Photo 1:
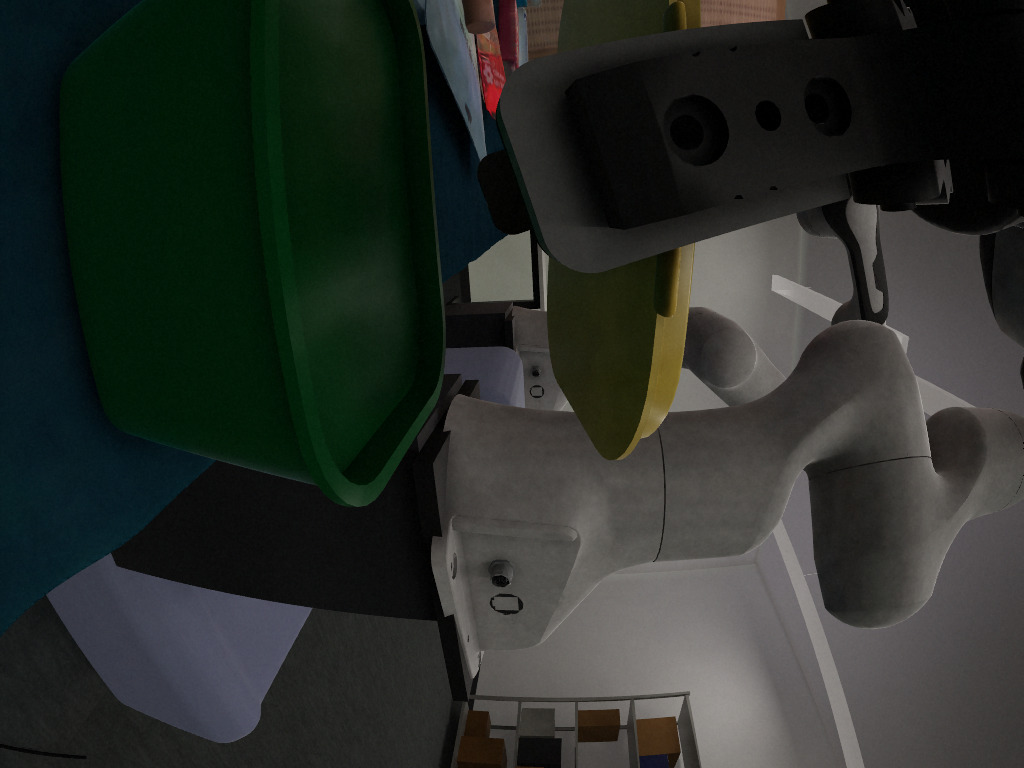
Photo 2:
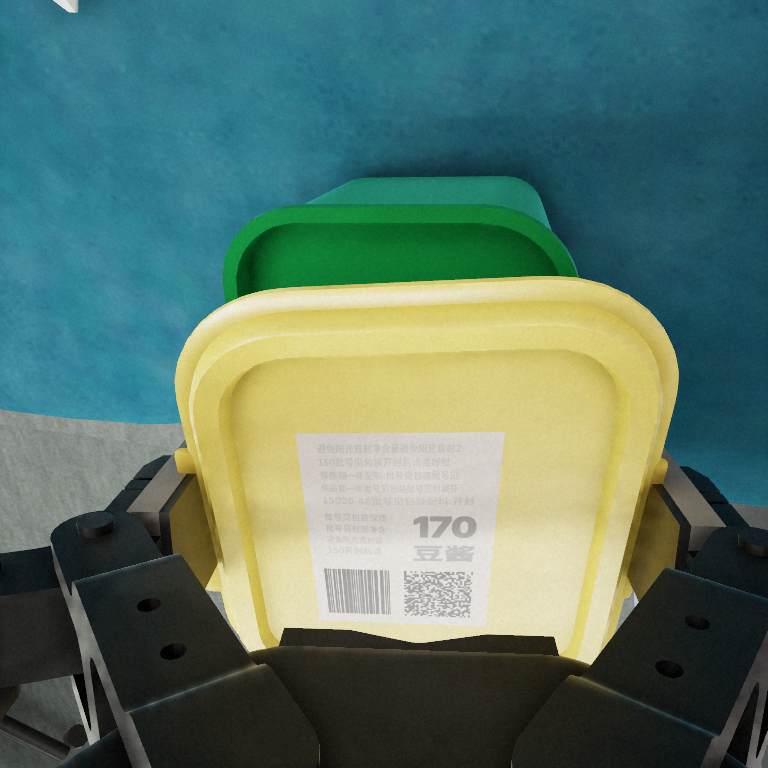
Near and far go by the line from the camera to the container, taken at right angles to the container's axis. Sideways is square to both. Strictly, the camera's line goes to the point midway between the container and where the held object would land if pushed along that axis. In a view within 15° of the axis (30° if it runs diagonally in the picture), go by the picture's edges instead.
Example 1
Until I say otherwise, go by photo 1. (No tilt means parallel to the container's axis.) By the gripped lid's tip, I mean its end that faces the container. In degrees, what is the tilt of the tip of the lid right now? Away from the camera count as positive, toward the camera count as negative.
-9.6°
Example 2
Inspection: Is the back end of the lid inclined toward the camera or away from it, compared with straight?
The back end is inclined 9.6° away from the camera.
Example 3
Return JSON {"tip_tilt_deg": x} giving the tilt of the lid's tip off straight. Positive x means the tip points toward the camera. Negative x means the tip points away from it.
{"tip_tilt_deg": 9.6}
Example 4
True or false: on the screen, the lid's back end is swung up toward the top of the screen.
False
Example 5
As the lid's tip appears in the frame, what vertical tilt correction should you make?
Tip tilted down
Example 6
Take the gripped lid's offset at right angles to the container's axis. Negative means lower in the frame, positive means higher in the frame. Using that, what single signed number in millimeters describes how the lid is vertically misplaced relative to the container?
+2 mm
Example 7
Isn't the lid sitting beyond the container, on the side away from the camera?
Yes
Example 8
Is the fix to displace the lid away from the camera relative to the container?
No
